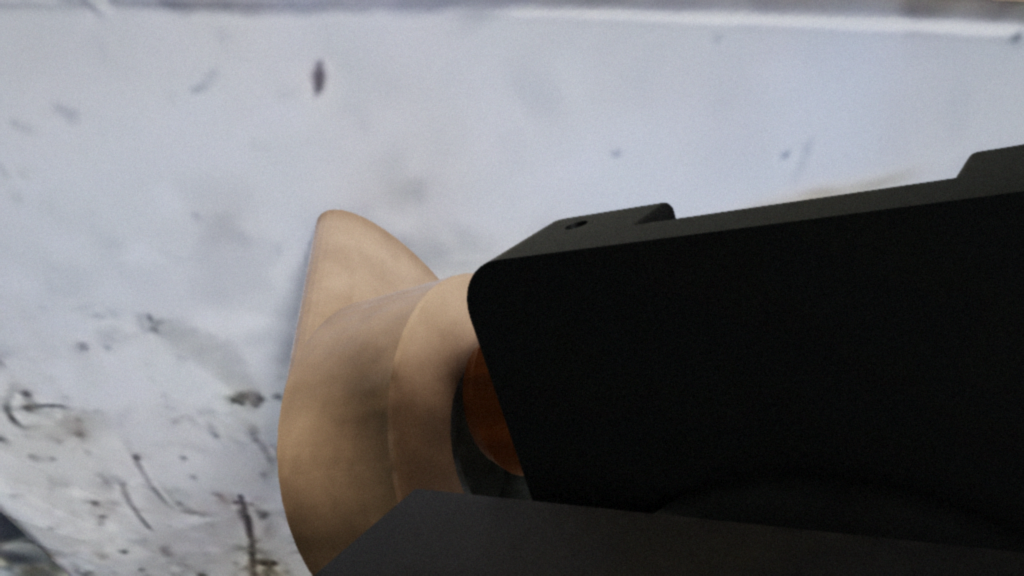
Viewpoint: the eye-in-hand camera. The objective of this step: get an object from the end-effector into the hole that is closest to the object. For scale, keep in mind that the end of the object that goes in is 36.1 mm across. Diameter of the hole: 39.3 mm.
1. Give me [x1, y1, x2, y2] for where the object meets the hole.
[220, 156, 640, 576]
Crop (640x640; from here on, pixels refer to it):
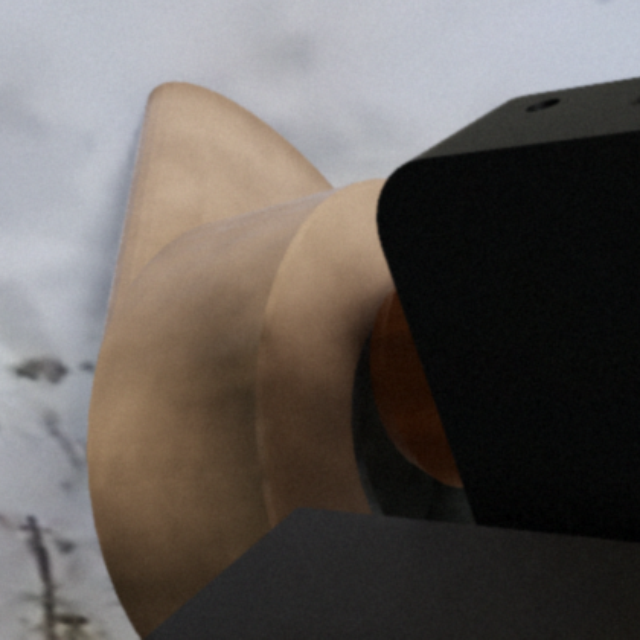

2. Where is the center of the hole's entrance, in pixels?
[433, 433]

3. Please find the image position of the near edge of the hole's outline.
[362, 447]

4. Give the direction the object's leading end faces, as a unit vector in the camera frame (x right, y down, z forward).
[-0.83, 0.19, 0.53]

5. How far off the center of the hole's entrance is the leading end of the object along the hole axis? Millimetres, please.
4 mm

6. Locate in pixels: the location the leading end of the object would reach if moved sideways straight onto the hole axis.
[451, 430]

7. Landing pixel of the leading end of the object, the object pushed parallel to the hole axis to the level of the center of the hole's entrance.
[409, 376]

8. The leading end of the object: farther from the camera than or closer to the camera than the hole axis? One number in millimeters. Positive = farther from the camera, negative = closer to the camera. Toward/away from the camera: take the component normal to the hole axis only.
-4

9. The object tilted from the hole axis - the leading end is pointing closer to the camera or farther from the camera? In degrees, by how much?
farther, 1 degree

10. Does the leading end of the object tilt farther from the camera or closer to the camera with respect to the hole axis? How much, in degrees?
farther, 1 degree

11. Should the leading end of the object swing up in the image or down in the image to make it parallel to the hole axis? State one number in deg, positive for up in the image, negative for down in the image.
-1

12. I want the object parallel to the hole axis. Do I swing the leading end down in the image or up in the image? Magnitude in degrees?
down, 1 degree
